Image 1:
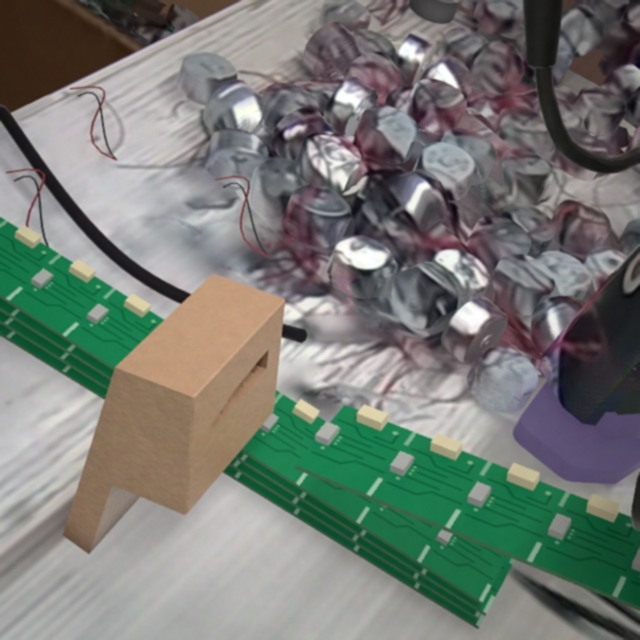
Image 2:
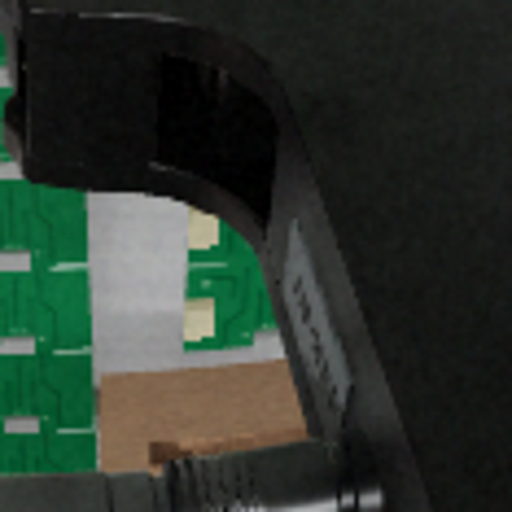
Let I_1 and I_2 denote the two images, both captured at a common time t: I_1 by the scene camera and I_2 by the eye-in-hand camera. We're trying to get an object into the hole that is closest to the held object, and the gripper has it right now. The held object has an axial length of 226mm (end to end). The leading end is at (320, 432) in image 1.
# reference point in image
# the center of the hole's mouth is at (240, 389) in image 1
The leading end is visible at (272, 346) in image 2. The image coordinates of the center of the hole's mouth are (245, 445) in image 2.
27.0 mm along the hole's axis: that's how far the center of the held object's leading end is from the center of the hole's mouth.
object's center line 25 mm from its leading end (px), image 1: (402, 465)
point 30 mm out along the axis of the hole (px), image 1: (336, 426)
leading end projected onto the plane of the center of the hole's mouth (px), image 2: (268, 440)
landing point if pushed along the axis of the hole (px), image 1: (233, 399)
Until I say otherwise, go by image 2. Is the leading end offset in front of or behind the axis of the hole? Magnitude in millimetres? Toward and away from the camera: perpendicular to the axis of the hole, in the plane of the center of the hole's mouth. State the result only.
1.4 mm behind
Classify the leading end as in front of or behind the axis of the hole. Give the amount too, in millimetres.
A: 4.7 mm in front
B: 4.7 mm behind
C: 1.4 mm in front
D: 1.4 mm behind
D
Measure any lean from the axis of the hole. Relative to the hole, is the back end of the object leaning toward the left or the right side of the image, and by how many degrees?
Toward the right side, 2 degrees
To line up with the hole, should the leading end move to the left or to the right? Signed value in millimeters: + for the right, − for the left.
-3.9
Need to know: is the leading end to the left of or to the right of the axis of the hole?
right
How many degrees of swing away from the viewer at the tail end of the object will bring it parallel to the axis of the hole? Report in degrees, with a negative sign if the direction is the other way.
0
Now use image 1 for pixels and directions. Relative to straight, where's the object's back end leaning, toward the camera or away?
It's leaning toward the camera.
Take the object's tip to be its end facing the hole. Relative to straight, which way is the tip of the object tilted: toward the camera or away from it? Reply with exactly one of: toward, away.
away
